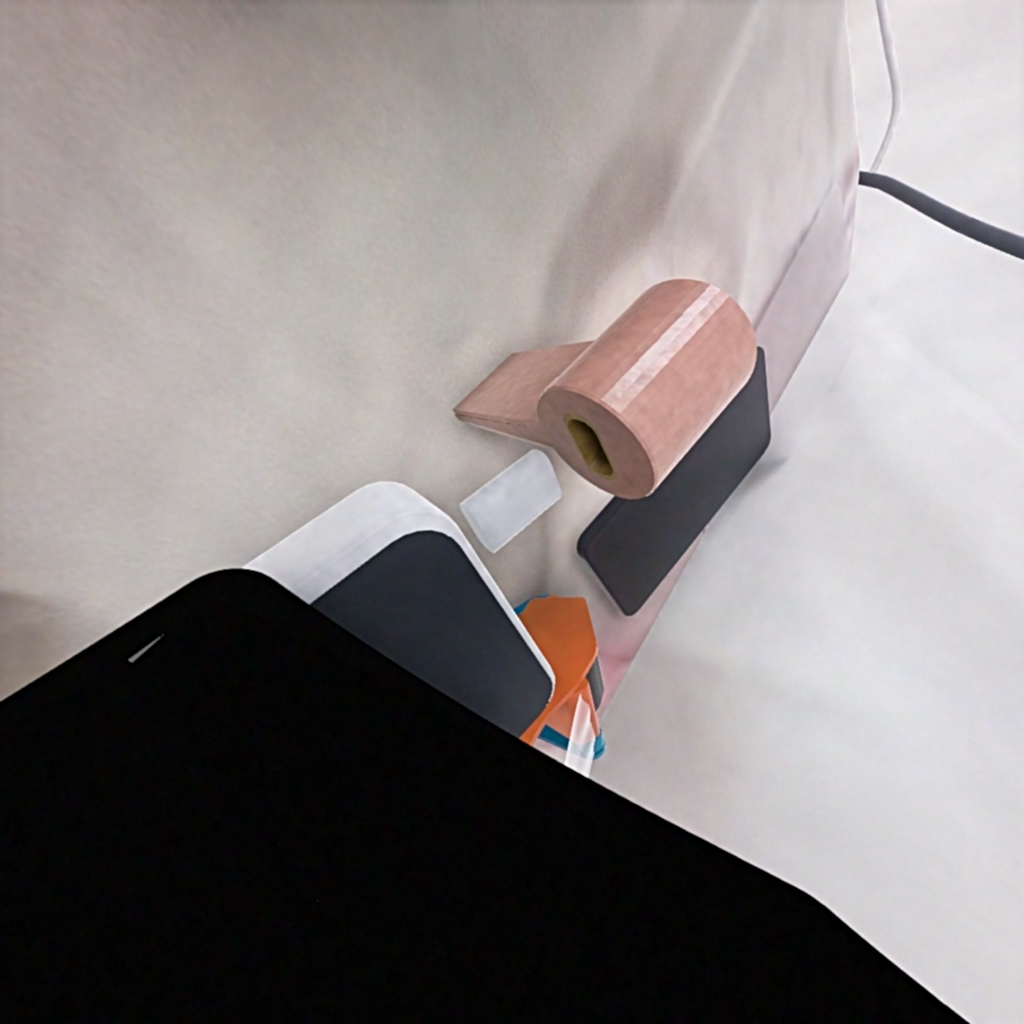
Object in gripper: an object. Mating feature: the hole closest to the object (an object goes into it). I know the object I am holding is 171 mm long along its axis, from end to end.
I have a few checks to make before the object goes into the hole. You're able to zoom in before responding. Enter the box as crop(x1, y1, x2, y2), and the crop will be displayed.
crop(340, 300, 680, 640)
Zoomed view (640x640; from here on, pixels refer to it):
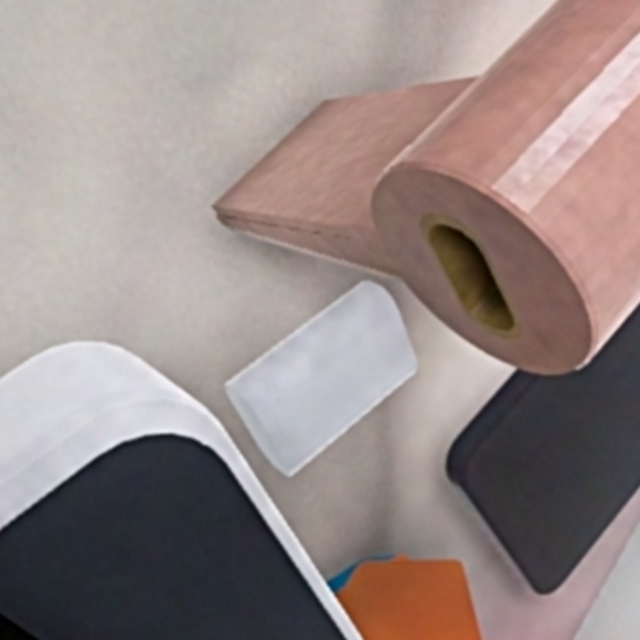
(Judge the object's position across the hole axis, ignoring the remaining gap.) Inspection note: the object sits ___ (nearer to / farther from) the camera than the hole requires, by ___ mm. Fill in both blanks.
Farther from, 15.1 mm
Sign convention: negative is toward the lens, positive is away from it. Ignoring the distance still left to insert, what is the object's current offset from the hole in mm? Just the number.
15.1
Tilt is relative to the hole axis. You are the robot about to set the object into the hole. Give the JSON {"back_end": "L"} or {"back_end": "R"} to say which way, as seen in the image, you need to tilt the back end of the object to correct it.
{"back_end": "R"}
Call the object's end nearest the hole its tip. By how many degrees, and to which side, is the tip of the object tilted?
7° to the right
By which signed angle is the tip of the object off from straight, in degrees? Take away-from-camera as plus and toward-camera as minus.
+8°
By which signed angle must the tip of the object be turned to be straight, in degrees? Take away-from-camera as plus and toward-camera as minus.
-8°
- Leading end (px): [389, 327]
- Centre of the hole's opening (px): [471, 280]
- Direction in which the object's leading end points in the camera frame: [0.74, -0.61, 0.30]
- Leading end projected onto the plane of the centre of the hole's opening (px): [414, 301]
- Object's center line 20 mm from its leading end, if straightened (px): [281, 441]
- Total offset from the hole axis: 15.4 mm
